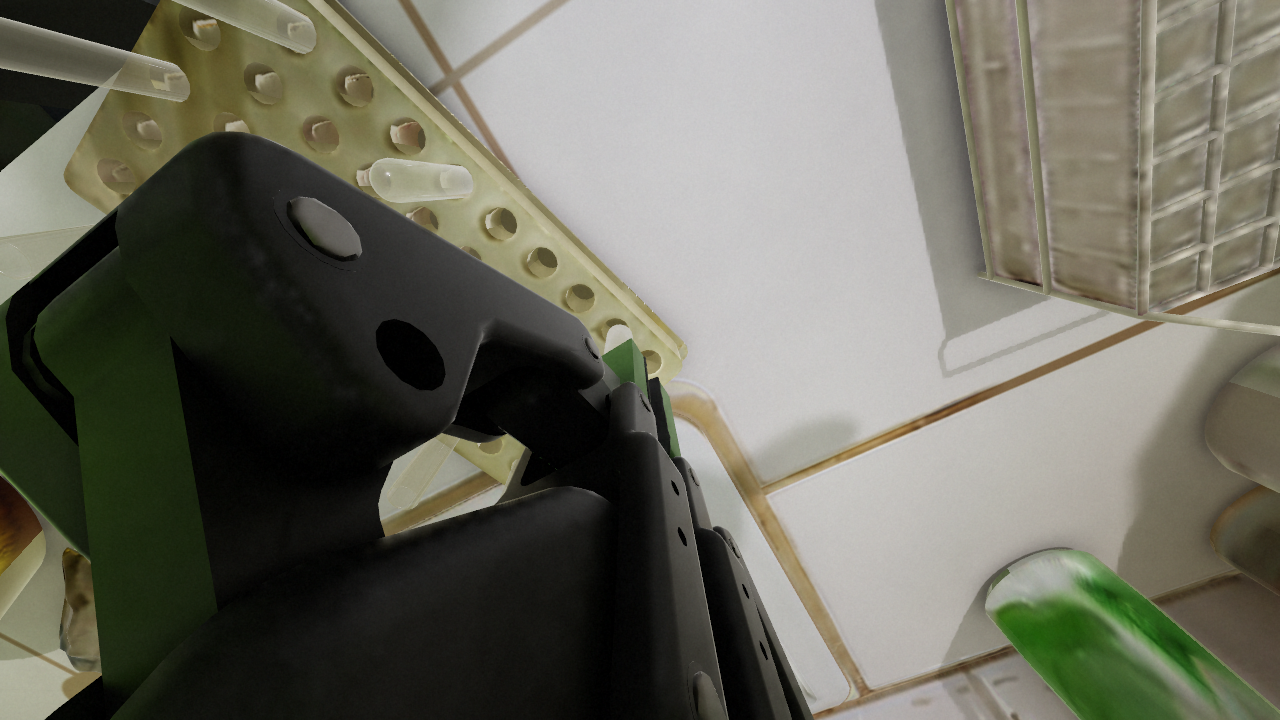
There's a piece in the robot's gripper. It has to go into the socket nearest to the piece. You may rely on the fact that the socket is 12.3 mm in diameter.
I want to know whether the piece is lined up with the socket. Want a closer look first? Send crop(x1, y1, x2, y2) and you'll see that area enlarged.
crop(580, 280, 680, 380)
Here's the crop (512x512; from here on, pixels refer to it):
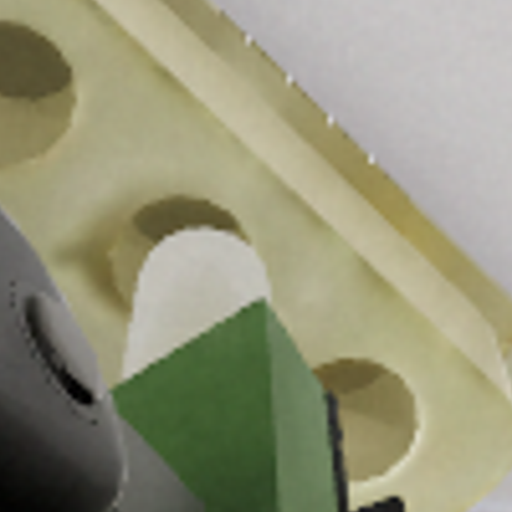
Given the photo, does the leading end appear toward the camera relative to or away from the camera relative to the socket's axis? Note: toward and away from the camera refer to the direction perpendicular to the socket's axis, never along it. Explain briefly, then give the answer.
Leading end at (203, 288), socket at (183, 263)
Gap along the axis ≈ 1.4 mm
Pushed straight in, it lands at (203, 283)
Its miss has a component of 18.9 px away from the camera
Scale that way ≈ 10.9 px/mm
Offset = 18.9 / 10.9 = 1.7 mm
So: away
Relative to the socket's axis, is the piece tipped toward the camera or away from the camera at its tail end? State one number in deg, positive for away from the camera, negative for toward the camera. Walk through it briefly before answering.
Leading end at (203, 288)
10 mm back along its center line: (199, 330)
If it were straight, that would be at (202, 331)
The difference has a component of 0.7 px toward the camera
At about 11.42 px/mm, that's 0.7 / 11.42 = 0.1 mm
Its tail end leans asin(0.1 / 10) = 1° that way, so its leading end points away from the camera
So: -1
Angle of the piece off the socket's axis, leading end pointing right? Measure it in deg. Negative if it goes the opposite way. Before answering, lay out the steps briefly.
Leading end at (203, 288)
10 mm back along its center line: (199, 330)
If it were straight, that would be at (202, 331)
The difference has a component of 2.7 px left
At about 12.26 px/mm, that's 2.7 / 12.26 = 0.2 mm
Its tail end leans asin(0.2 / 10) = 1° that way, so its leading end points right
So: 1
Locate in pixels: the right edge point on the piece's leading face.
(269, 292)
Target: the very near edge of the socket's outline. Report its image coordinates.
(185, 194)
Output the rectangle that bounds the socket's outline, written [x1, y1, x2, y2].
[112, 196, 252, 329]
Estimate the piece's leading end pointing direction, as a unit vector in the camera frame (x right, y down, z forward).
[-0.02, -0.39, 0.92]
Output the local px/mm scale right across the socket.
11.6
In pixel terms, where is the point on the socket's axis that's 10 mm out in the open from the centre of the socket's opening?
(180, 304)
